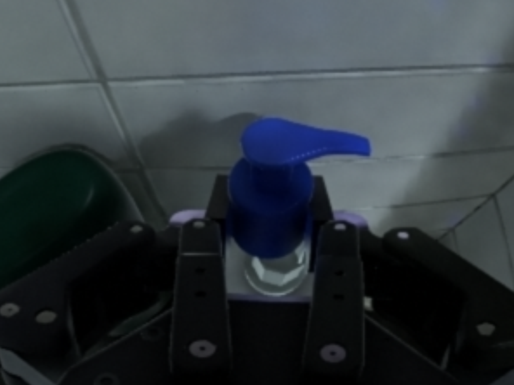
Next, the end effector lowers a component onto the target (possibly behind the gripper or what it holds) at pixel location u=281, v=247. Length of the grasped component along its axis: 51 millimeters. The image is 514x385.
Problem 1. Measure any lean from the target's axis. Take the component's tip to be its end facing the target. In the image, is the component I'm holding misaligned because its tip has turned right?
Yes
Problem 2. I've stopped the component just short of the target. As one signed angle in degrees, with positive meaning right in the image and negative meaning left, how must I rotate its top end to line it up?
5°
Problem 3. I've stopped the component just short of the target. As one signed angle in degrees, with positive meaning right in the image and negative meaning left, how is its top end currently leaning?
-5°
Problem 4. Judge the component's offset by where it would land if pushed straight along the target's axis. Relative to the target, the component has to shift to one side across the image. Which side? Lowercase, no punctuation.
right
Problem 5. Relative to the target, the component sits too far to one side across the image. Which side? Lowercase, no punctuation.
left
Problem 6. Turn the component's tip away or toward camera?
away
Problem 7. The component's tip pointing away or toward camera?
toward
